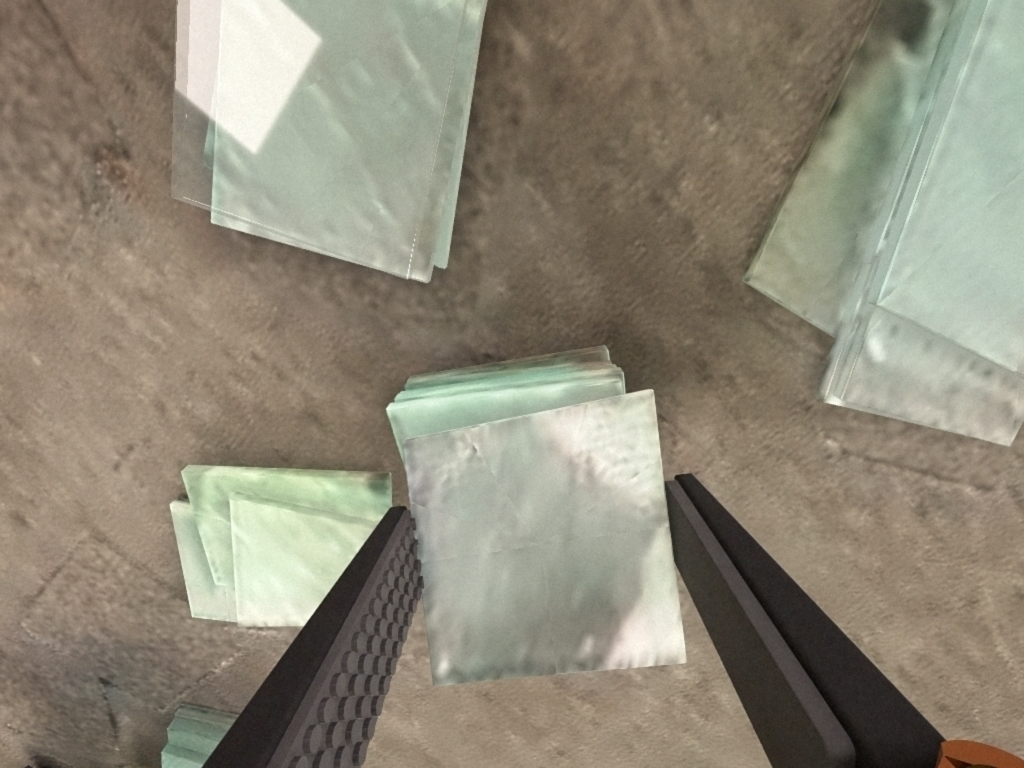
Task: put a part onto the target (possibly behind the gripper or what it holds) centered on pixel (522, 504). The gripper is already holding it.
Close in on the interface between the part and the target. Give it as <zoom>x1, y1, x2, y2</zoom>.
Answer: <zoom>270, 200, 760, 690</zoom>
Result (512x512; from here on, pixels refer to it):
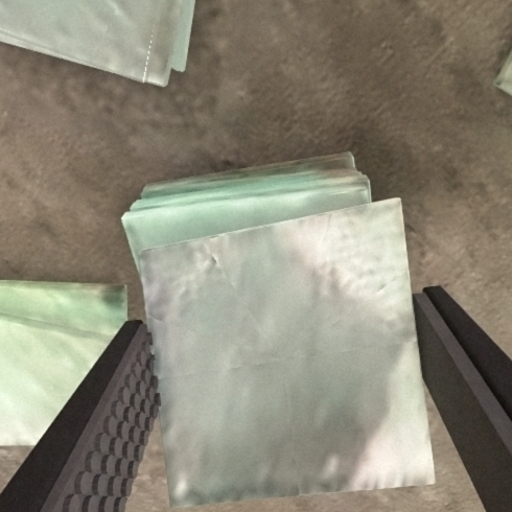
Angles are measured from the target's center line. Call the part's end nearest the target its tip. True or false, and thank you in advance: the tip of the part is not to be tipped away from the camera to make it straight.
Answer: True
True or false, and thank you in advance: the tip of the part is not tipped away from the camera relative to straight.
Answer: False
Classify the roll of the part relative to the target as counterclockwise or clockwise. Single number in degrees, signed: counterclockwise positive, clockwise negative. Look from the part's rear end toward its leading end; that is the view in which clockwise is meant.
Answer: -1.0
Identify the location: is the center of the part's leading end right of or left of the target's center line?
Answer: Right
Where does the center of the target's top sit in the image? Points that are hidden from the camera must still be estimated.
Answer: (263, 318)
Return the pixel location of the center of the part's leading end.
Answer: (282, 351)
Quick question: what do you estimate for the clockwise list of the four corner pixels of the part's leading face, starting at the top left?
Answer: (139, 232), (397, 200), (433, 480), (173, 499)
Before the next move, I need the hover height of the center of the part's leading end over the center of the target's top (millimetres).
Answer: 13.5
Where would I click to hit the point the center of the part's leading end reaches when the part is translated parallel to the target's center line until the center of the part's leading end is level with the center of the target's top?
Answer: (281, 318)
